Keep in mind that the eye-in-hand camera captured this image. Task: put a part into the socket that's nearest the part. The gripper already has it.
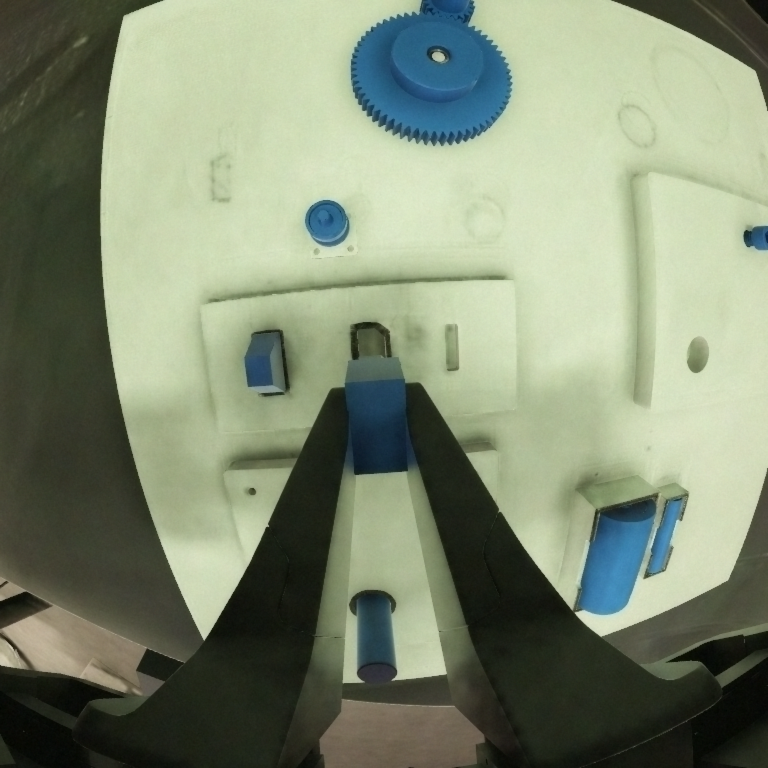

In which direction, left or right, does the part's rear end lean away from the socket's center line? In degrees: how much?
left, 0.8°
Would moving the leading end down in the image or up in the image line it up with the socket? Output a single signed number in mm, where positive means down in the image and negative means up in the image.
-2.9
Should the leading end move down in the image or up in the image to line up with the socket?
up
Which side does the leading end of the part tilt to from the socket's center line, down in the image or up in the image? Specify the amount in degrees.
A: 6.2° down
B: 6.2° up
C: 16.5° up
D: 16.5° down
B
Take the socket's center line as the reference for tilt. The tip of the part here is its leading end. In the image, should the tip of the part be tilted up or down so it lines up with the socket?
down
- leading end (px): [375, 385]
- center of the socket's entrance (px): [372, 354]
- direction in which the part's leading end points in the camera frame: [-0.04, -0.33, 0.94]
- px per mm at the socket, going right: 2.8
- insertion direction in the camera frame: [-0.05, -0.23, 0.97]
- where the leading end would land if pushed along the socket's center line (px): [372, 362]
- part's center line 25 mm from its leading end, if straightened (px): [379, 413]
